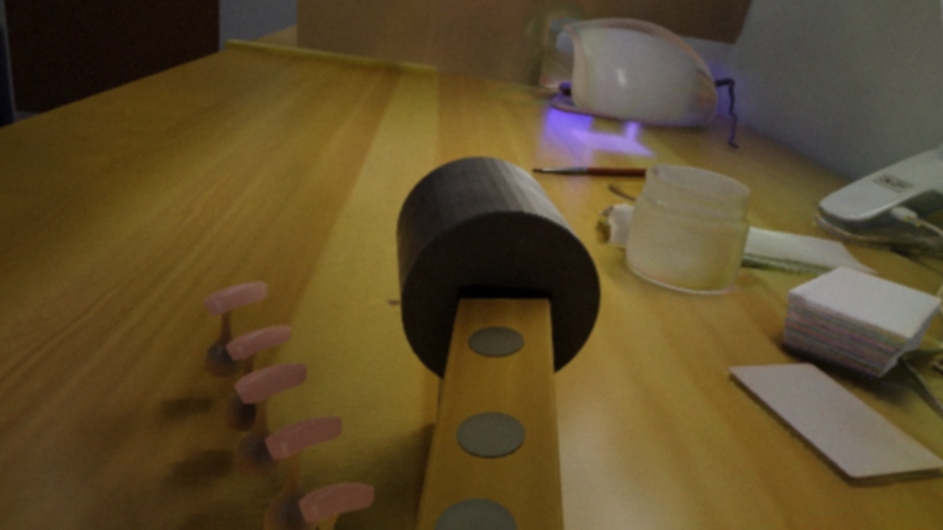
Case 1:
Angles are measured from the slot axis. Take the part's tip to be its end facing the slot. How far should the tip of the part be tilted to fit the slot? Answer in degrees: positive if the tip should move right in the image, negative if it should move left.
-11°
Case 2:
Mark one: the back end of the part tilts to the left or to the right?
left
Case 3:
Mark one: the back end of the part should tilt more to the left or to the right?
right
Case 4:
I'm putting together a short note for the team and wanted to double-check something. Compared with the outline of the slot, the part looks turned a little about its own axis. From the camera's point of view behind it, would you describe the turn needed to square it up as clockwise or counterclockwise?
Clockwise
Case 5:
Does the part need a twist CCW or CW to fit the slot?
It needs a 9° twist CW.
